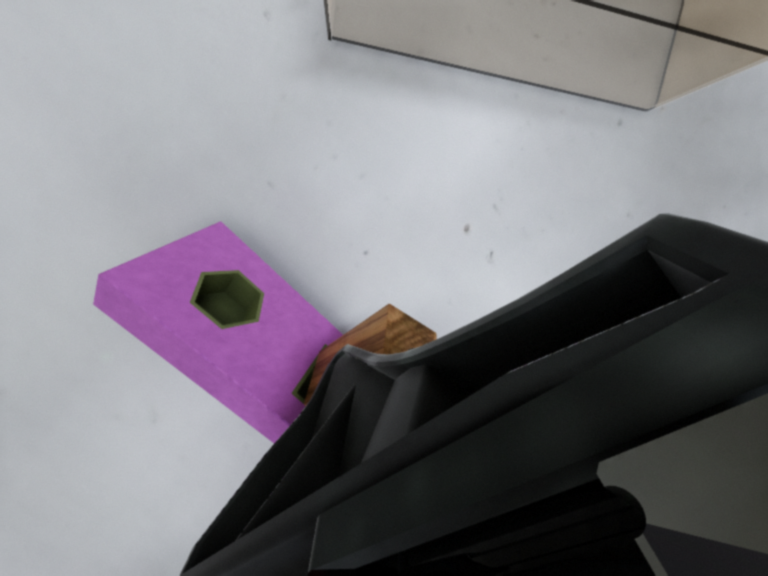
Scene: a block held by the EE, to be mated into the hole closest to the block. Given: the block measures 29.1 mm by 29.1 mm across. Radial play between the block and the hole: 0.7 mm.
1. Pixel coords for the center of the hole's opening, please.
(333, 387)
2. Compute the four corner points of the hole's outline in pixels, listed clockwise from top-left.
(326, 348), (364, 382), (342, 431), (296, 392)
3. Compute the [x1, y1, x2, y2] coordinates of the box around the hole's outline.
[296, 348, 364, 431]
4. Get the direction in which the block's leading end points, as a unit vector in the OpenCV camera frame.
[-0.64, 0.48, 0.60]
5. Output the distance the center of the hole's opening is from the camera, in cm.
16.1 cm
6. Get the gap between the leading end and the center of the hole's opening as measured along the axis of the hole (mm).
1.4 mm
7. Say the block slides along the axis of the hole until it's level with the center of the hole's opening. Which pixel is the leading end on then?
(334, 387)
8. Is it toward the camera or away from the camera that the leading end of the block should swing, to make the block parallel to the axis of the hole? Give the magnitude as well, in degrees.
toward, 3°
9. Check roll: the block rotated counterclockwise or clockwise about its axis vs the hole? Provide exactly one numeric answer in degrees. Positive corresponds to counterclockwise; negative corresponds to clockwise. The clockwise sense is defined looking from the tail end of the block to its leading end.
17
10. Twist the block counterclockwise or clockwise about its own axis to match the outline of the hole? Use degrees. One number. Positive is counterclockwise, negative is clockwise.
-17
